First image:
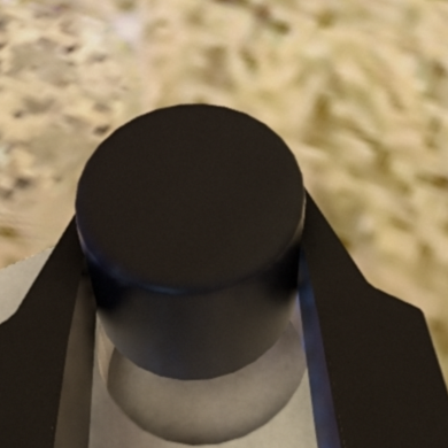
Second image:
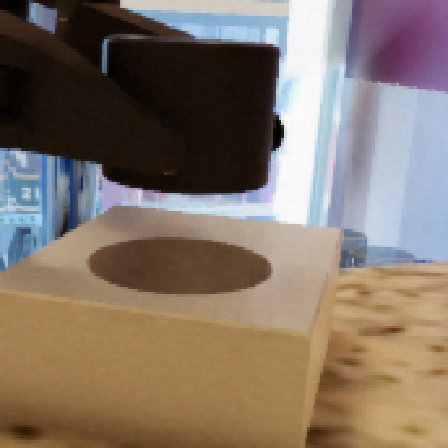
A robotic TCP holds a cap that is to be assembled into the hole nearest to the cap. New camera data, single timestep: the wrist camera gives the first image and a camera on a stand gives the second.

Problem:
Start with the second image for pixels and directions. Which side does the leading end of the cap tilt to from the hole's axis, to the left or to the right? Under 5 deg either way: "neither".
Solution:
neither
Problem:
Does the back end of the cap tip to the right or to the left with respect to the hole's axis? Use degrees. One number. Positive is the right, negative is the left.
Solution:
1
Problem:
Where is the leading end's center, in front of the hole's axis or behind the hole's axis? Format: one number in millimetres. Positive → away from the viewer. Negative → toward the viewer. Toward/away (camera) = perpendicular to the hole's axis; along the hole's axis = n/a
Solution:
0.4
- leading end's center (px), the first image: (197, 280)
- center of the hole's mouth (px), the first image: (204, 332)
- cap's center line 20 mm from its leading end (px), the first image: (191, 202)
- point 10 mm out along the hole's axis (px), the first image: (202, 302)
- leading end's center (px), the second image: (185, 175)
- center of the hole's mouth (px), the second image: (179, 262)
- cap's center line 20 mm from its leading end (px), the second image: (191, 63)
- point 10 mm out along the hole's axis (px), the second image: (182, 212)
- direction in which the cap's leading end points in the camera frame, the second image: [-0.05, 0.94, 0.33]
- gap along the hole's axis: 17.0 mm
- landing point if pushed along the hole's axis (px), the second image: (181, 262)
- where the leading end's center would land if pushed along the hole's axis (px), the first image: (201, 332)
